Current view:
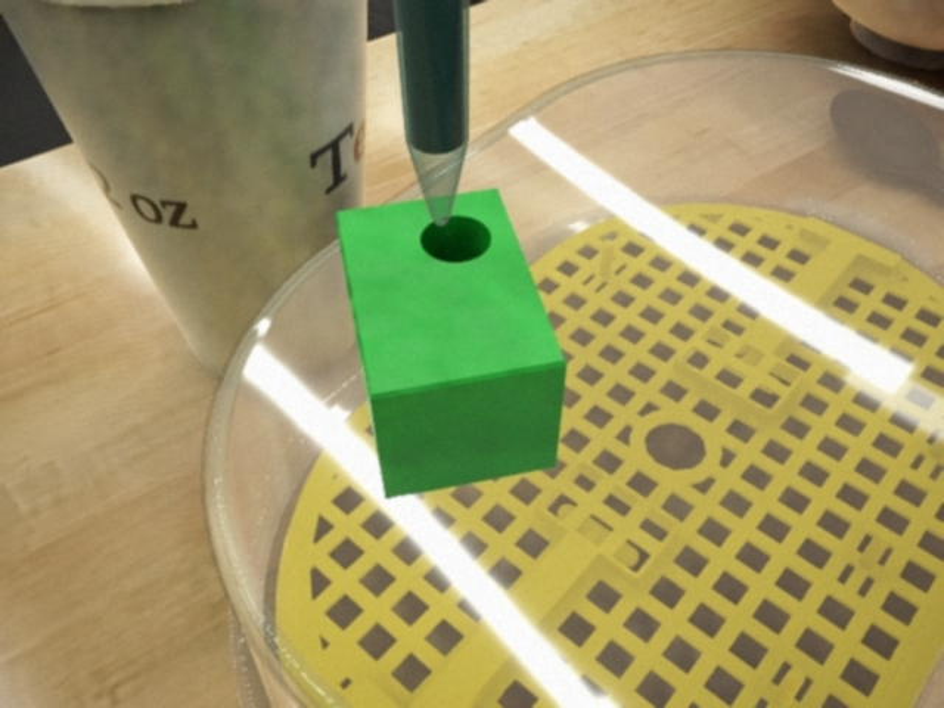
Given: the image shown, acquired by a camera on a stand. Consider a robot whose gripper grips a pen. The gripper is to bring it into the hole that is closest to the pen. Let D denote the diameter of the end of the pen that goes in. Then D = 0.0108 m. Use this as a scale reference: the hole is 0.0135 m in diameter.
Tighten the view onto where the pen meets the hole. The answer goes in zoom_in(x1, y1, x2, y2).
zoom_in(240, 0, 590, 350)
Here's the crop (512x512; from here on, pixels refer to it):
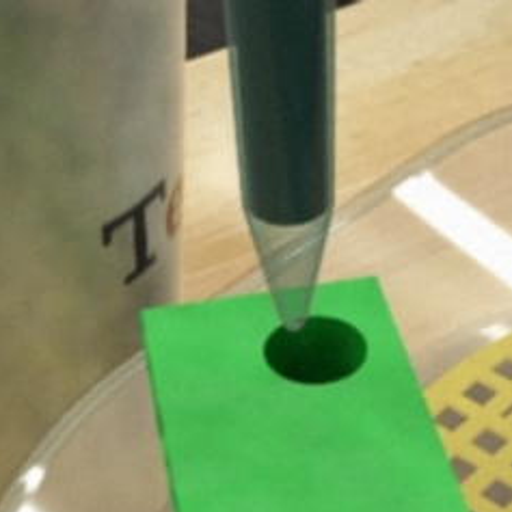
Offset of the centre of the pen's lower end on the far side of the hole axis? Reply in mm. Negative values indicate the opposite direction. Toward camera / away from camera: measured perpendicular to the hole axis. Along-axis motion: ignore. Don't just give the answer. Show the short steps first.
Bottom at x=293, y=325, hole at x=315, y=349
Gap along the axis ≈ 6.5 mm
Pushed straight in, it lands at x=295, y=365
Its miss has a component of 14.9 px towards the camera
Scale that way ≈ 5.14 px/mm
Offset = 14.9 / 5.14 = 2.9 mm
Answer: -2.9
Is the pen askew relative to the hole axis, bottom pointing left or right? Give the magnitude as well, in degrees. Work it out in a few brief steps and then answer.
Bottom at x=293, y=325
30 mm back along its center line: x=284, y=106
If it were straight, that would be at x=283, y=107
The difference has a component of 1.2 px right
At about 9.37 px/mm, that's 1.2 / 9.37 = 0.1 mm
Its rear end leans asin(0.1 / 30) = 0° that way
Answer: 0 deg
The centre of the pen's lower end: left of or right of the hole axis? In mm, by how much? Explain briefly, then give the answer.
Bottom at x=293, y=325, hole at x=315, y=349
Gap along the axis ≈ 6.5 mm
Pushed straight in, it lands at x=295, y=365
Its miss has a component of 20.9 px left
Scale that way ≈ 7.76 px/mm
Offset = 20.9 / 7.76 = 2.7 mm
Answer: left, 2.7 mm
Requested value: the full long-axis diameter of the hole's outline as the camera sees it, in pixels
104 px
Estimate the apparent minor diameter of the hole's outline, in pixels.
68 px
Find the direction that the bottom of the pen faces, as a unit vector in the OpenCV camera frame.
[0.00, 0.67, 0.74]
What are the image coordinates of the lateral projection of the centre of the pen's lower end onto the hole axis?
x=314, y=310
